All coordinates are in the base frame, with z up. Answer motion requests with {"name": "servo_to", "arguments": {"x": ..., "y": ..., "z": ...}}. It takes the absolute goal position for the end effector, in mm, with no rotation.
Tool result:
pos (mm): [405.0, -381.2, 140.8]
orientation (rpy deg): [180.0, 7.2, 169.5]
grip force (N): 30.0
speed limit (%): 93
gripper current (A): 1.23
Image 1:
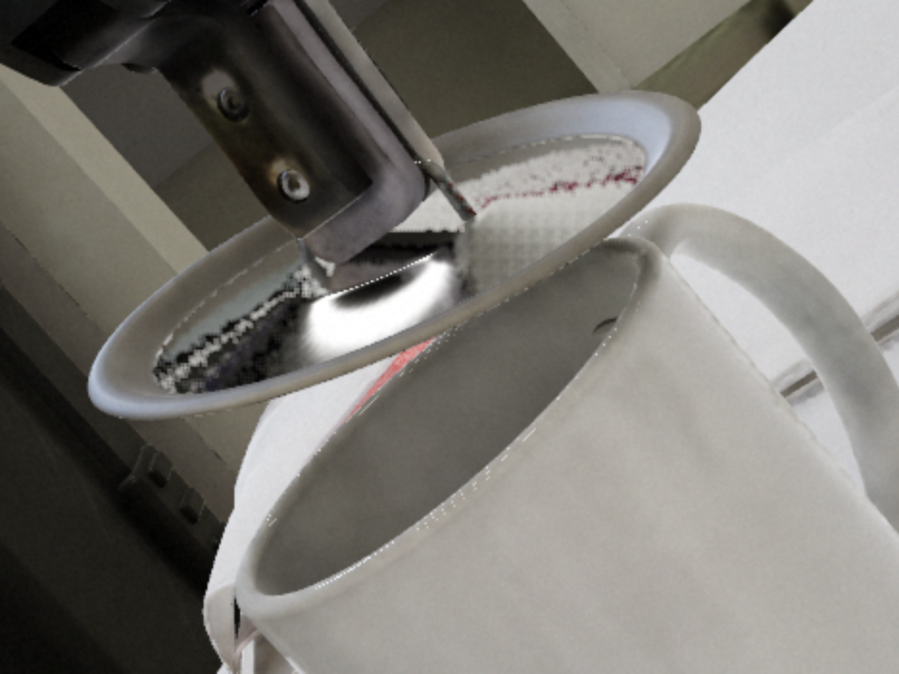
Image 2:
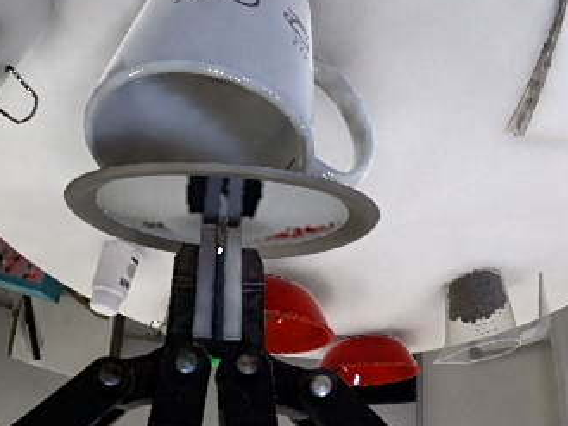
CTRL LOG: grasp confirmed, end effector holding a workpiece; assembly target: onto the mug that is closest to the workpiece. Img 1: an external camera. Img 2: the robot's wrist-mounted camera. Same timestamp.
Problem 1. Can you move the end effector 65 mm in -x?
{"name": "servo_to", "arguments": {"x": 340.0, "y": -381.2, "z": 140.8}}
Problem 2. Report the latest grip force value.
30.0 N
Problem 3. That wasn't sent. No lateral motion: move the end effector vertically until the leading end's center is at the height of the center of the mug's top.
{"name": "servo_to", "arguments": {"x": 405.0, "y": -381.2, "z": 121.3}}
